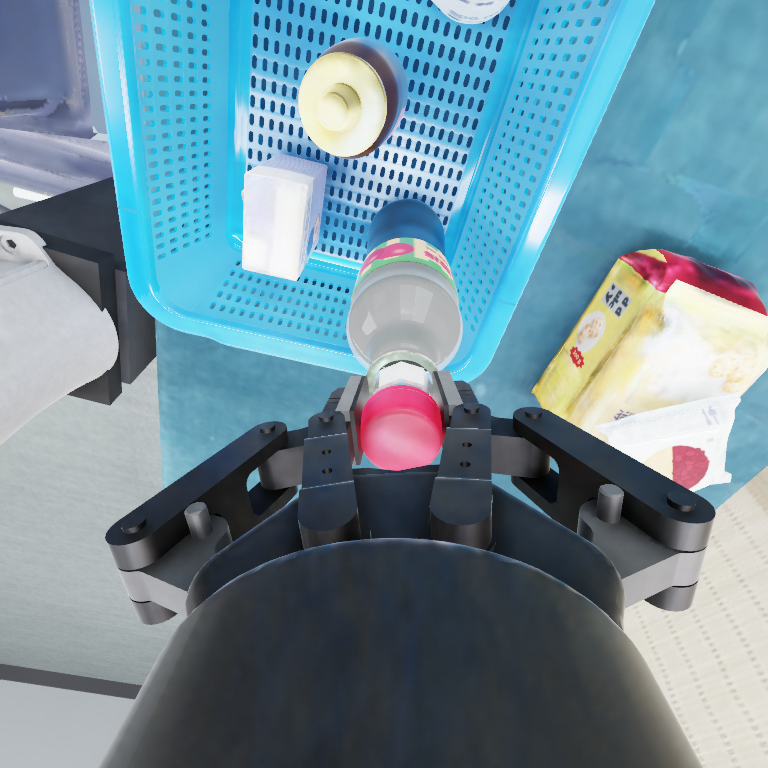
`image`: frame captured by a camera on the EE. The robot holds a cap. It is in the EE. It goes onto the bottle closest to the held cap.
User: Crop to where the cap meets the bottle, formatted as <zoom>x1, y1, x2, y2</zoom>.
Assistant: <zoom>340, 350, 470, 480</zoom>
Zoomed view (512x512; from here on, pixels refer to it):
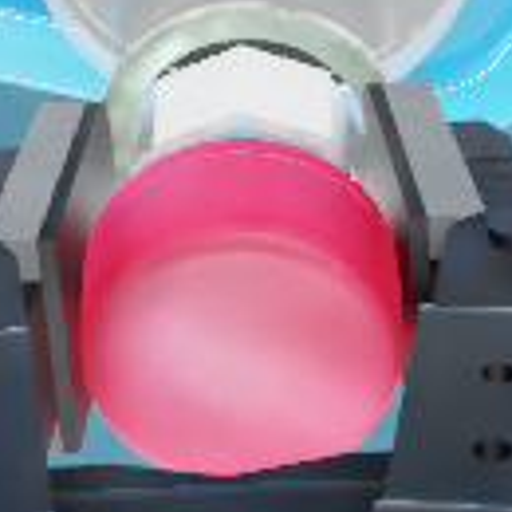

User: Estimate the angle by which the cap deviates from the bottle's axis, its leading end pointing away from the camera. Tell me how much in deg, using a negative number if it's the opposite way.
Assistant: 8

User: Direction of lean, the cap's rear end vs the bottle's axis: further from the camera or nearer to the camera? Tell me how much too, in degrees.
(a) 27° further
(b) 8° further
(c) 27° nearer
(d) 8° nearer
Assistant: d

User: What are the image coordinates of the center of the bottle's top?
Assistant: [247, 212]

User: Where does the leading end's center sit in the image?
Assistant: [240, 274]

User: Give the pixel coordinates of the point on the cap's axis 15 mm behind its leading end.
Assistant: [241, 362]

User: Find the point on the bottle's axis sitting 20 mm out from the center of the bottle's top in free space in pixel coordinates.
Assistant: [244, 344]

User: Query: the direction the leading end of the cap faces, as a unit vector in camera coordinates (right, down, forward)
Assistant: [0.03, -0.46, 0.89]

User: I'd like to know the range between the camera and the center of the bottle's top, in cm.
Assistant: 17.5 cm

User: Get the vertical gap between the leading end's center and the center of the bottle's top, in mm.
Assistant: 10.2 mm

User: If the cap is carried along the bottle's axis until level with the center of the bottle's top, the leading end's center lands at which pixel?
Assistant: [242, 210]

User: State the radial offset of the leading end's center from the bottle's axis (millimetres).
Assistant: 0.6 mm
